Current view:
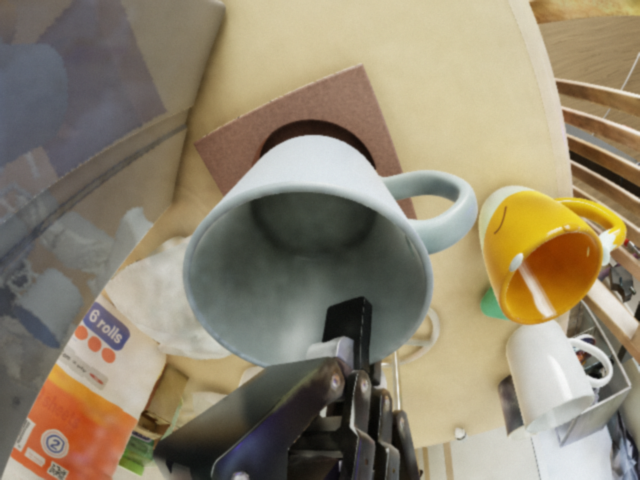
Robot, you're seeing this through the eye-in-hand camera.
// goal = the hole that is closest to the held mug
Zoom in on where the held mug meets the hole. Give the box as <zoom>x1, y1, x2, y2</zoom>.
<zoom>220, 60, 510, 350</zoom>
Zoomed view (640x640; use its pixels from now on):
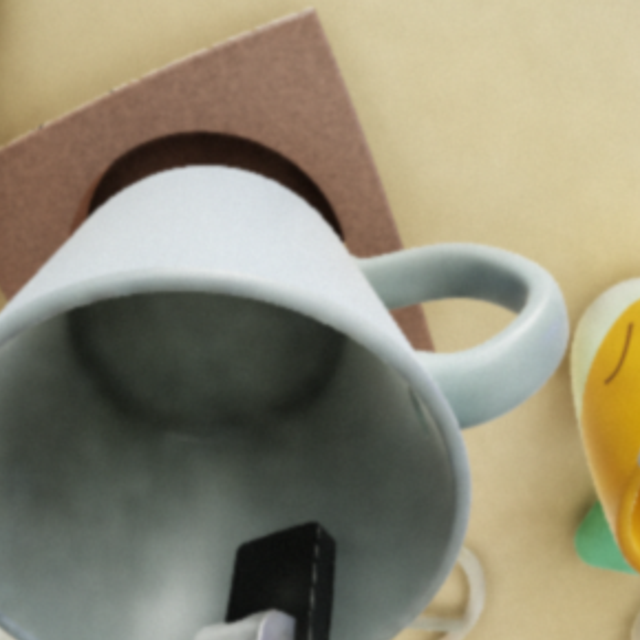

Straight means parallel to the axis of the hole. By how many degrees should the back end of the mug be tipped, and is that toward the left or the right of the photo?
4.2°, toward the left.

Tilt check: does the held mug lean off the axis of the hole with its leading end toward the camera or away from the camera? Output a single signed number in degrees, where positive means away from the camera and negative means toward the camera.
3.3

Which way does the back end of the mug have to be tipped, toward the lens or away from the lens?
Away from the lens
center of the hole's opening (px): [205, 271]
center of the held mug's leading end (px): [208, 308]
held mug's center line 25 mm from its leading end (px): [204, 352]
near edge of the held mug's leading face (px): [249, 170]
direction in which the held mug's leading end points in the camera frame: [0.02, -0.52, 0.85]
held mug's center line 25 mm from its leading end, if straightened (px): [195, 355]
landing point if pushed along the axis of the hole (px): [217, 272]
